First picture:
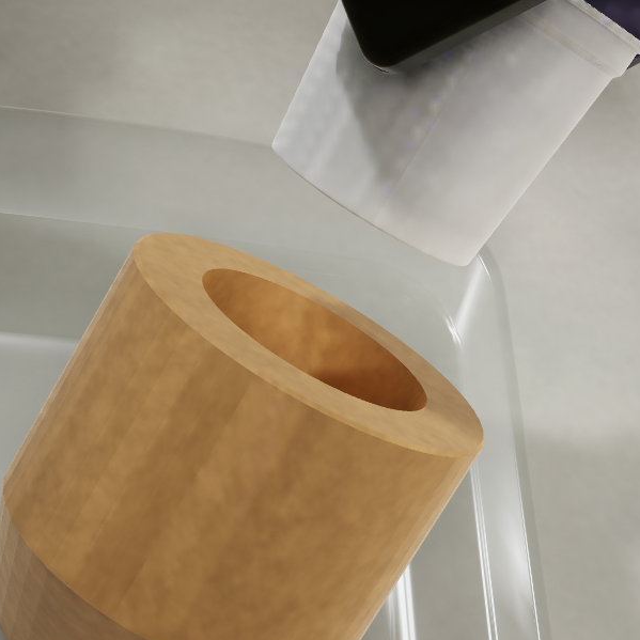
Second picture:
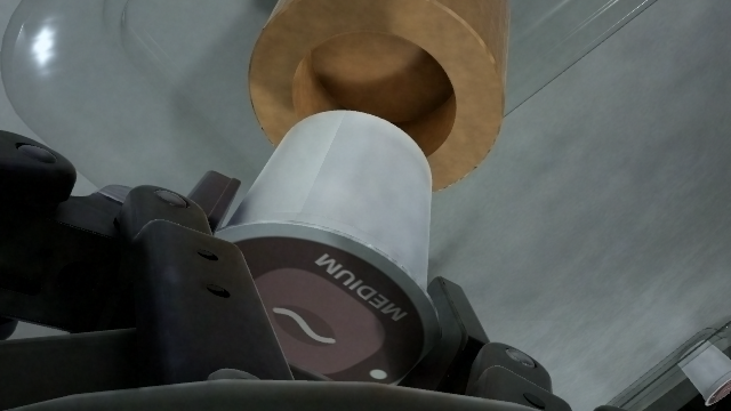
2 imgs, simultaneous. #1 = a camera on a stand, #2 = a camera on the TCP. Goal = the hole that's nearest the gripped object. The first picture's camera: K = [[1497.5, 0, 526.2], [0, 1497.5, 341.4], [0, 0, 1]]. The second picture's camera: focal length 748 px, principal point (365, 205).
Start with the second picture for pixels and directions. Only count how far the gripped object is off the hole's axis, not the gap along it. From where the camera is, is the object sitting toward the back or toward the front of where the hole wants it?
back
